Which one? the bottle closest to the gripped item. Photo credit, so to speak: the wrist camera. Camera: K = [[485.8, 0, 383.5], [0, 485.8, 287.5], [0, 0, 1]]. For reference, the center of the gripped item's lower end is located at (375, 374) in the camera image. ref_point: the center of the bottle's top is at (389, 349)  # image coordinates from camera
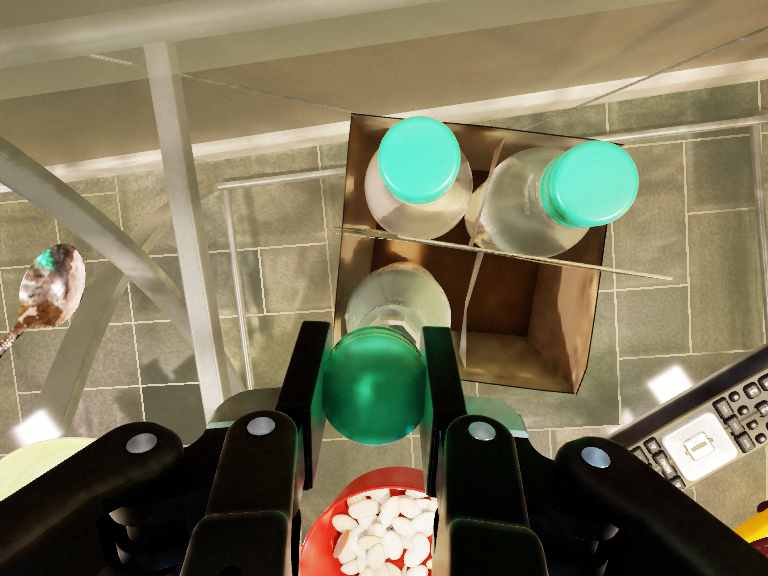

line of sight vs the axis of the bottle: 13 deg
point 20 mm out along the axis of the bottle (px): (386, 365)
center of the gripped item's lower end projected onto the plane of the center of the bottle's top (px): (383, 348)
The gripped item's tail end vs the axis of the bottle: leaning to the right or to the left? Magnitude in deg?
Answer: 5 deg right
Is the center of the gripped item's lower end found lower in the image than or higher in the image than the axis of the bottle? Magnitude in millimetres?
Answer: 0 mm
